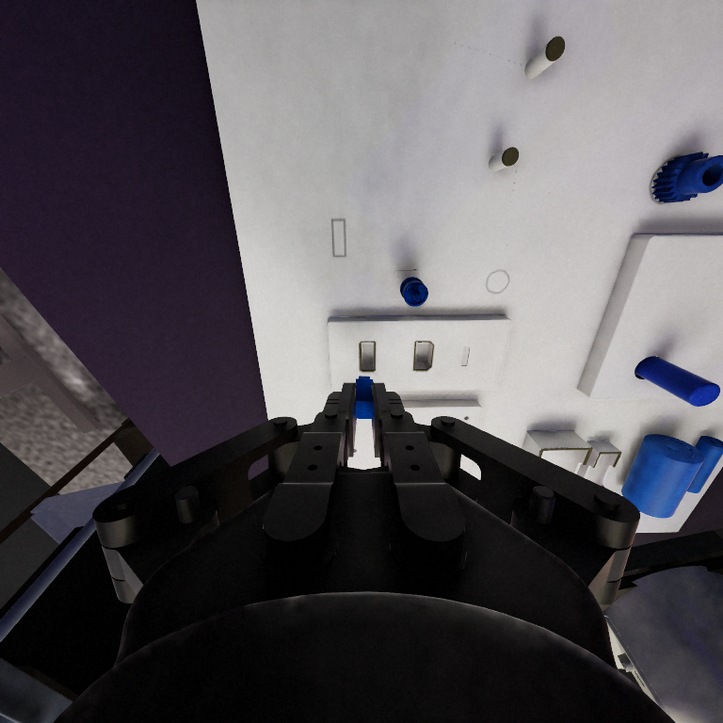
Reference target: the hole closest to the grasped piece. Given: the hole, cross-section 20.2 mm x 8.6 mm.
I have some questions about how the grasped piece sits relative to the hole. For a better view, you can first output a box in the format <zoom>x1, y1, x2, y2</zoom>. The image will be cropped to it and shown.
<zoom>300, 330, 420, 450</zoom>
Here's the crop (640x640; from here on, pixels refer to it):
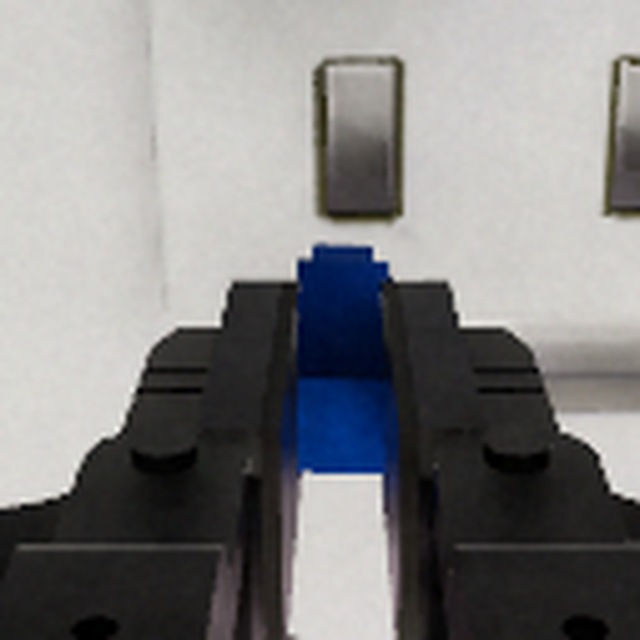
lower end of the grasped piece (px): (343, 320)
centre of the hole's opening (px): (360, 141)
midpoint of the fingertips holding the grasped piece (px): (340, 400)
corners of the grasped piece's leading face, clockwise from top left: (312, 243), (372, 242), (373, 396), (315, 396)
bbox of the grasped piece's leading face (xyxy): [312, 242, 373, 396]
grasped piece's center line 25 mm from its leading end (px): (346, 422)
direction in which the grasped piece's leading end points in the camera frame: [0.00, -0.28, 0.96]
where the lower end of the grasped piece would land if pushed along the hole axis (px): (337, 198)
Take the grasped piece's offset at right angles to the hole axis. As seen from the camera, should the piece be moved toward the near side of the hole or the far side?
near
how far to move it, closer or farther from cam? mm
closer, 7.6 mm
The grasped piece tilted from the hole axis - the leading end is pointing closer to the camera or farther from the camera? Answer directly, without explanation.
farther
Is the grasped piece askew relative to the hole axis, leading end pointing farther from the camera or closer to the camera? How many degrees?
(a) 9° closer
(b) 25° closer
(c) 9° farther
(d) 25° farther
c
